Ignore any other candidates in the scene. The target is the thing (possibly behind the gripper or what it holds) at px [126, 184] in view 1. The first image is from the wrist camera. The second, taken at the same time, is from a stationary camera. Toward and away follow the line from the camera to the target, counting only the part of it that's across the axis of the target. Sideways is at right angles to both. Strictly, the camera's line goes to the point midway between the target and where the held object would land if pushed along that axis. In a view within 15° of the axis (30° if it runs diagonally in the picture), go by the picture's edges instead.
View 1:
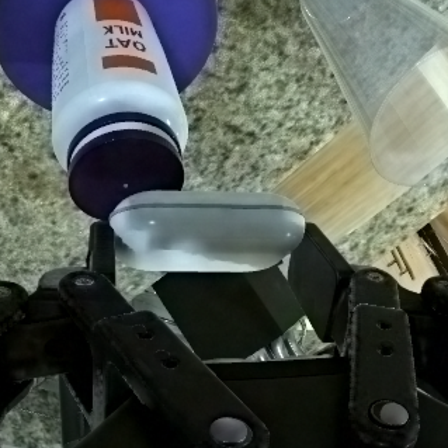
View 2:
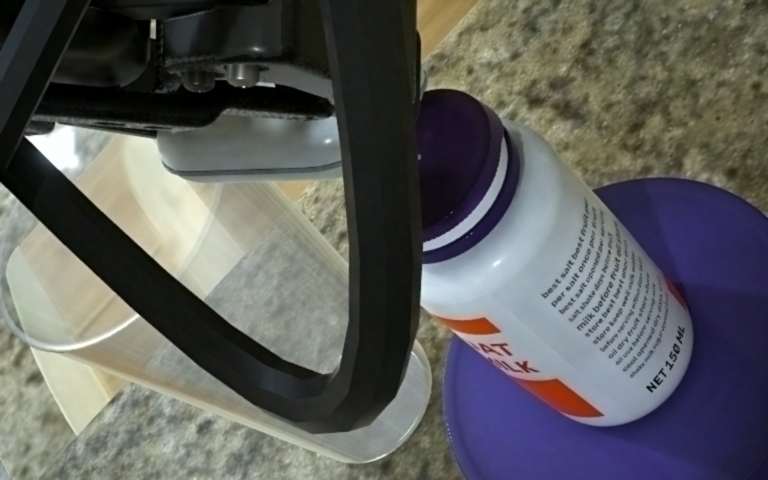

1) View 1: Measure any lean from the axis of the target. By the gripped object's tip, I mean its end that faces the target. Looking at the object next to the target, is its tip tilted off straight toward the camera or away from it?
Its tip is tilted off toward the camera.
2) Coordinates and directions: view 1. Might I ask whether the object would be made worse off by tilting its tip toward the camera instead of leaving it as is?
Yes
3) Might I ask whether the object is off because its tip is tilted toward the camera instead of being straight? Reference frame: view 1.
Yes
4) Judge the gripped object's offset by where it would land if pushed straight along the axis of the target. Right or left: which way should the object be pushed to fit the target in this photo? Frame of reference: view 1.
It should be pushed to the left.
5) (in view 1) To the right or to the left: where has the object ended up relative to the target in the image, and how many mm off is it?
To the right, 22.8 mm
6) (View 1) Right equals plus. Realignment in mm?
-22.8 mm
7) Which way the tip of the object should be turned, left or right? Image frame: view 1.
It should be turned to the left.
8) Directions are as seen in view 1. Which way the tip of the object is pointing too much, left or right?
It points too much to the right.
